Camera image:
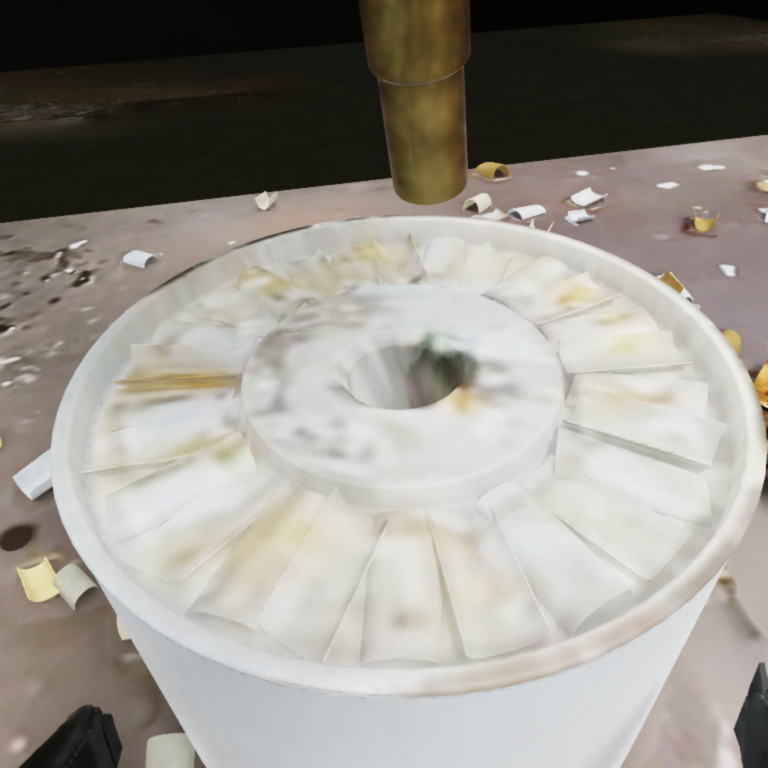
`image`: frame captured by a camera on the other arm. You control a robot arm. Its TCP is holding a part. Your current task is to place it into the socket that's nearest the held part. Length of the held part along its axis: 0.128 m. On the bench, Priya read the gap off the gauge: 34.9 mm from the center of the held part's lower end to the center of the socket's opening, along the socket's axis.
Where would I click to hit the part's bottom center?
[430, 182]
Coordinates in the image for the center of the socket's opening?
[400, 366]
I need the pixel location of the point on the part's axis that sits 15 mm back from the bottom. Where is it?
[423, 101]
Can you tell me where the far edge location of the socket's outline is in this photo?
[400, 330]
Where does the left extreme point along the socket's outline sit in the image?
[338, 367]
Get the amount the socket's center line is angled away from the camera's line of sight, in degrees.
52
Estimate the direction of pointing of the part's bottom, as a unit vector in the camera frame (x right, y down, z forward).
[0.13, 0.61, 0.78]
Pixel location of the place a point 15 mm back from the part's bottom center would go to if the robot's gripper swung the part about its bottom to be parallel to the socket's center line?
[430, 92]
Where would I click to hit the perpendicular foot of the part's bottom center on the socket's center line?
[395, 202]
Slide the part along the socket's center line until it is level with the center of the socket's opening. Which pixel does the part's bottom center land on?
[429, 342]
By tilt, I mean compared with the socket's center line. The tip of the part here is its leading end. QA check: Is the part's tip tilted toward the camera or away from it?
The tip is tilted 12° away from the camera.
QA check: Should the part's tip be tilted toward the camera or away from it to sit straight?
The tip should be tilted 12° toward the camera.
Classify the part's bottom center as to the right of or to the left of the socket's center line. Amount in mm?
6.1 mm right
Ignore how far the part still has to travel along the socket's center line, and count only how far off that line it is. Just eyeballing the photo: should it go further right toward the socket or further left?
It should go further left.
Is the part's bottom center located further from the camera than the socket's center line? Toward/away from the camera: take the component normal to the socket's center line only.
Yes
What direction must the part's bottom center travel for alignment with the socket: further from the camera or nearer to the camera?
Nearer
